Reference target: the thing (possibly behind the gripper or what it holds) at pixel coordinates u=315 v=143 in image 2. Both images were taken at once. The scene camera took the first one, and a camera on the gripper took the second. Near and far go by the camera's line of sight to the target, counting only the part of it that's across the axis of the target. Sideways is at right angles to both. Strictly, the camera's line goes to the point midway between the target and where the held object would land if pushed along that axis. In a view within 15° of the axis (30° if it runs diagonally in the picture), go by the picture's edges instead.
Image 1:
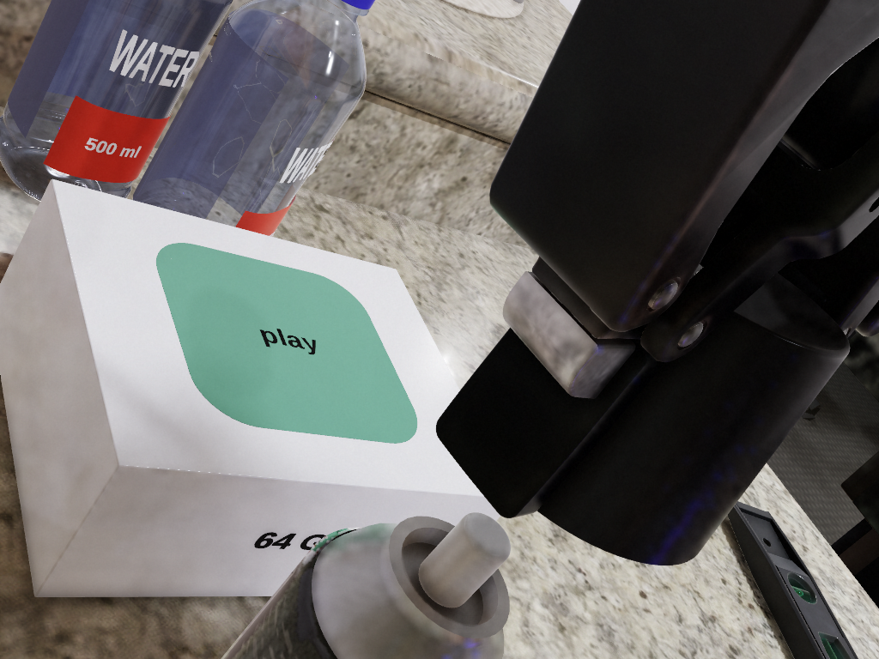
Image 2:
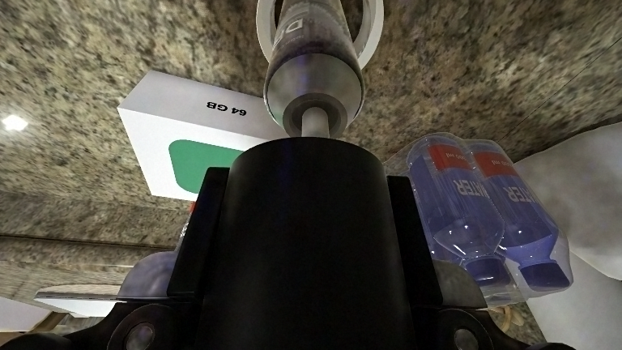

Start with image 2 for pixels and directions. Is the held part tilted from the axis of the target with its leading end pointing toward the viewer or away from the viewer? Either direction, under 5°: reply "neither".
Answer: Toward
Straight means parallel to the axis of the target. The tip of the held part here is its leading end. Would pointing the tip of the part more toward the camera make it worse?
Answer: Yes
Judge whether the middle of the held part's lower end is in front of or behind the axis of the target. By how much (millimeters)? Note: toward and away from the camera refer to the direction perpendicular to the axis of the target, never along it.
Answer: In front, 4 mm
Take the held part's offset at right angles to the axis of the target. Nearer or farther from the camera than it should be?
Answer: nearer
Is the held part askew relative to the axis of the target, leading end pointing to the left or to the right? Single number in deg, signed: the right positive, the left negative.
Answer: 1
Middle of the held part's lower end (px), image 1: x=584, y=468
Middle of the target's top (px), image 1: x=489, y=533
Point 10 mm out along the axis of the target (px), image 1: x=518, y=502
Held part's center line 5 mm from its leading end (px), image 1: x=597, y=448
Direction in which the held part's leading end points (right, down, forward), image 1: [-0.45, 0.81, 0.38]
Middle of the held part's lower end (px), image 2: x=307, y=183
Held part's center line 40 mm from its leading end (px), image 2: x=306, y=321
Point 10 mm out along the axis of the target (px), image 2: x=316, y=160
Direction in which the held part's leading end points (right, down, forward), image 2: [0.00, -0.87, 0.49]
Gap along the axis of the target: 24 mm
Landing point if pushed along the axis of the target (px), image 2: x=307, y=136
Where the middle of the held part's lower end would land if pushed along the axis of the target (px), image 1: x=510, y=545
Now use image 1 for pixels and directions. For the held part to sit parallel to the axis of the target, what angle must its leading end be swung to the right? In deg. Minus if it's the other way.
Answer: -9
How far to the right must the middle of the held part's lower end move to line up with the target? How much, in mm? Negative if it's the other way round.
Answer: -5
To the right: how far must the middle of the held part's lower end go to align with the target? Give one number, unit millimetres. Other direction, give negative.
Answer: -5
